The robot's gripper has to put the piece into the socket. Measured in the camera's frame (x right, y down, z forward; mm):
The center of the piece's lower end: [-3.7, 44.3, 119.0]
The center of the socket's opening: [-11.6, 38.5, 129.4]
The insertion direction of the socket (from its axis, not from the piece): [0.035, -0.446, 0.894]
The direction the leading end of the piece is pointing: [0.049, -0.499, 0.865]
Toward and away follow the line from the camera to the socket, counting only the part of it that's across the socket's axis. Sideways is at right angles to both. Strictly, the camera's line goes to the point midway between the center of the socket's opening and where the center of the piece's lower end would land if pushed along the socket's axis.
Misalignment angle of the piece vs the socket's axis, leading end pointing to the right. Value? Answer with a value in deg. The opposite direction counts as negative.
0.4
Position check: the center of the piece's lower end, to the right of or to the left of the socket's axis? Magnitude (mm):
right, 8.3 mm
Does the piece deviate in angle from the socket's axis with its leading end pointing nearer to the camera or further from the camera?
nearer
